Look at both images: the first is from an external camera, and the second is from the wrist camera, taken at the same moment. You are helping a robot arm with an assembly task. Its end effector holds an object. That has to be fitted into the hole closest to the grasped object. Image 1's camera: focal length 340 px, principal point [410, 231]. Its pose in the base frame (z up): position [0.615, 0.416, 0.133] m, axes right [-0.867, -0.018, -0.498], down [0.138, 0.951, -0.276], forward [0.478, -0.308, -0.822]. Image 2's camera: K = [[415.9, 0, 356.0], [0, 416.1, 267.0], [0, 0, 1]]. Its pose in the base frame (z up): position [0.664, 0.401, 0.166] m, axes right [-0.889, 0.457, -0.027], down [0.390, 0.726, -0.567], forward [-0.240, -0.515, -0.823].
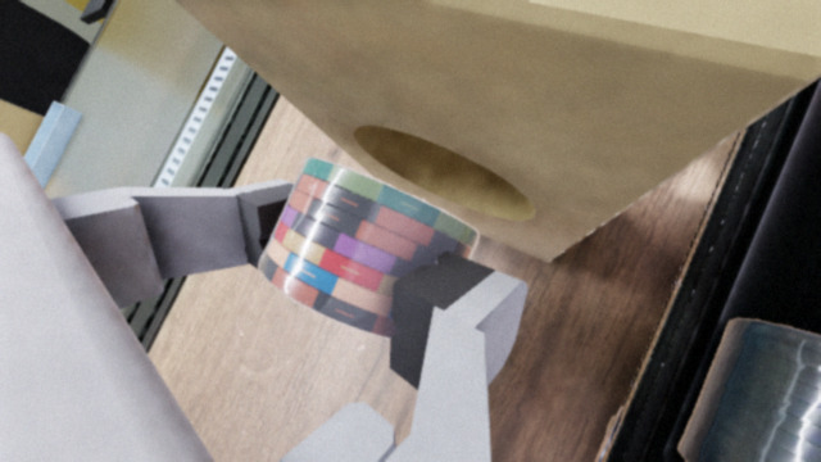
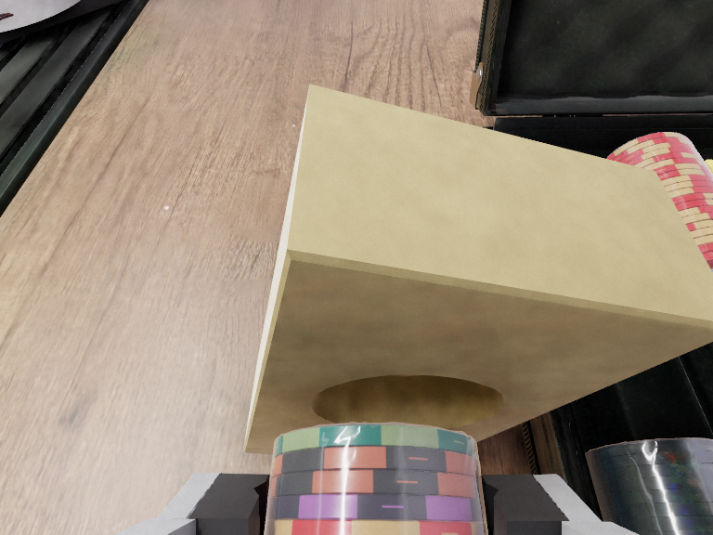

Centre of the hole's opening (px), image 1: [442, 178]
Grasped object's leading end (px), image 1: [395, 196]
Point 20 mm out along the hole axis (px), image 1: [403, 261]
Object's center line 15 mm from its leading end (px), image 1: [368, 257]
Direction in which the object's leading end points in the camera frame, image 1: [0.40, -0.92, 0.01]
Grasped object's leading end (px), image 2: [374, 441]
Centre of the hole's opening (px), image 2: [406, 408]
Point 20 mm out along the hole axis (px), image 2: [411, 512]
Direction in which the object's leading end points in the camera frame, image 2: [0.01, -0.85, 0.53]
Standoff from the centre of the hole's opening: 8 mm
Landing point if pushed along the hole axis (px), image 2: [374, 404]
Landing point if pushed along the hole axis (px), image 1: [410, 165]

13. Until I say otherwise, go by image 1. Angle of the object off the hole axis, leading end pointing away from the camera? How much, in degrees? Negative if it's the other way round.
-1.8

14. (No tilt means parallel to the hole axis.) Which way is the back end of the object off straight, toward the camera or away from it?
Away from the camera, by 1.8°.

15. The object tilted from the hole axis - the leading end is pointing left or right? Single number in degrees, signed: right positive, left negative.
-1.6

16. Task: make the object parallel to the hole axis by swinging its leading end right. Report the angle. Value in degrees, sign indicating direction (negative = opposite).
1.6

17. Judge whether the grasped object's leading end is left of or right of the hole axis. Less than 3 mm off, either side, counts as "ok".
Left

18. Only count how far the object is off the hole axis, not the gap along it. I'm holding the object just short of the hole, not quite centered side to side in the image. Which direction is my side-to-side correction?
Rightward.

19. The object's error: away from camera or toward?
Away from the camera.

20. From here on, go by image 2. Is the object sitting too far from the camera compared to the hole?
No

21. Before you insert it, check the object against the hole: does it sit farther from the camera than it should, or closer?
Closer
